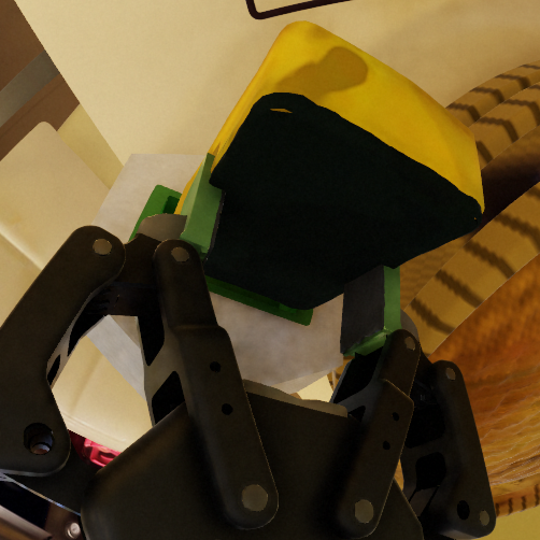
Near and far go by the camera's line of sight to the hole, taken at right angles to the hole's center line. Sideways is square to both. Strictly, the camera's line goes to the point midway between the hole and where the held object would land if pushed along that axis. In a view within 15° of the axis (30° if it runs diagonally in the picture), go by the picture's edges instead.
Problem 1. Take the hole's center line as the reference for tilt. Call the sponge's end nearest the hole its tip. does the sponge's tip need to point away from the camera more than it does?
no
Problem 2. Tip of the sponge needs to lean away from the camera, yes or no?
No
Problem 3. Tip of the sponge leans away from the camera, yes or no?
Yes
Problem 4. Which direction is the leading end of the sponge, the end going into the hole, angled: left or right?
left
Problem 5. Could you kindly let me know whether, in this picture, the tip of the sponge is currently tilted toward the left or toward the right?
The tip is tilted toward the left.
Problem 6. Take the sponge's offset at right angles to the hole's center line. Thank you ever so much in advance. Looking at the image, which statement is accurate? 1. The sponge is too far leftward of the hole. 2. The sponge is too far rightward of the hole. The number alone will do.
2
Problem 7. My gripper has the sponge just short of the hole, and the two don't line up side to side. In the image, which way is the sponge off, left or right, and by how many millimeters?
Right, 4.8 mm
